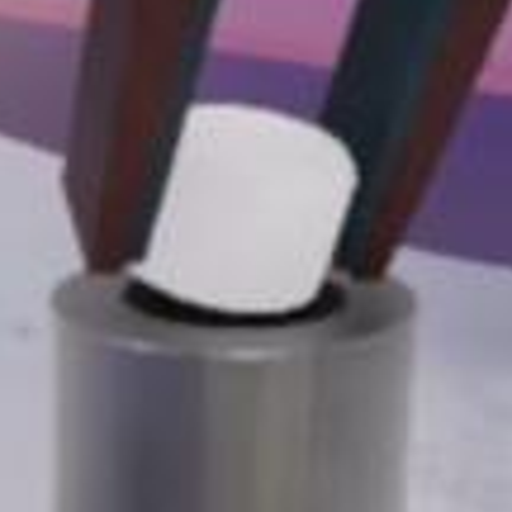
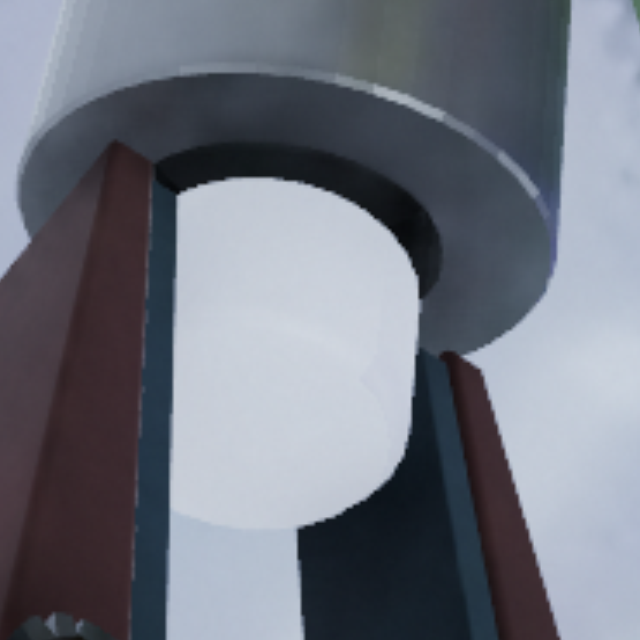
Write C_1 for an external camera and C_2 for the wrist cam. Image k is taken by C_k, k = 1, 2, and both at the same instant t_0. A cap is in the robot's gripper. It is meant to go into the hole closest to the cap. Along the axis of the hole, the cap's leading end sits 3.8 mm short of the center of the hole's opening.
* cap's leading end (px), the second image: (268, 293)
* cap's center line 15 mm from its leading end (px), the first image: (243, 163)
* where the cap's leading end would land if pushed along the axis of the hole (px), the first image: (219, 290)
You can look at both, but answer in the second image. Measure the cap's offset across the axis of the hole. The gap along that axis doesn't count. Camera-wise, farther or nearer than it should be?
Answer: Farther
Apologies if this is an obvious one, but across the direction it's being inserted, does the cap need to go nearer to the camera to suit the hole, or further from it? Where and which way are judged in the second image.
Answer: nearer
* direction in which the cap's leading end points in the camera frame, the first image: [-0.16, 0.95, 0.27]
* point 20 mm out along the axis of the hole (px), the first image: (237, 150)
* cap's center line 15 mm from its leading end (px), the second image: (249, 412)
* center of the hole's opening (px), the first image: (234, 294)
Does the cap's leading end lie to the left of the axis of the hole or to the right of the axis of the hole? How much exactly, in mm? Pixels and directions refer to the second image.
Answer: 0 mm
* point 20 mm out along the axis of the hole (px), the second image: (249, 434)
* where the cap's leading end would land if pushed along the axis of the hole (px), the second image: (273, 258)
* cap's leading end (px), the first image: (220, 263)
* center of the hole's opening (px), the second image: (280, 242)
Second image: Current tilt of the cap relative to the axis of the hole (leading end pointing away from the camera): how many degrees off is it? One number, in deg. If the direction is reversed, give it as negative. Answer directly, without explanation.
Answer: +15
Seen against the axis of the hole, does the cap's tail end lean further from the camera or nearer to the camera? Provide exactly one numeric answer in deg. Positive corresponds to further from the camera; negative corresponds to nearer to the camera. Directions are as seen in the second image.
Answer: -15
